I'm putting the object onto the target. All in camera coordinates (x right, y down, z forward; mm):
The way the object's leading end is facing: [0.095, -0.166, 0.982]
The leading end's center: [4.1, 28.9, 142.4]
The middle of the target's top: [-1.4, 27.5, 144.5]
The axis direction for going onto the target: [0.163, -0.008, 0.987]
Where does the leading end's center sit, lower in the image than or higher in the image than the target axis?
lower
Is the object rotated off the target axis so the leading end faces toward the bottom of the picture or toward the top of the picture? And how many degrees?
up, 9°
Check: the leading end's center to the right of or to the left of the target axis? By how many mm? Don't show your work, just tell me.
right, 5.8 mm
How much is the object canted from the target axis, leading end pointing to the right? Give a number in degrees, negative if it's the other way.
-4
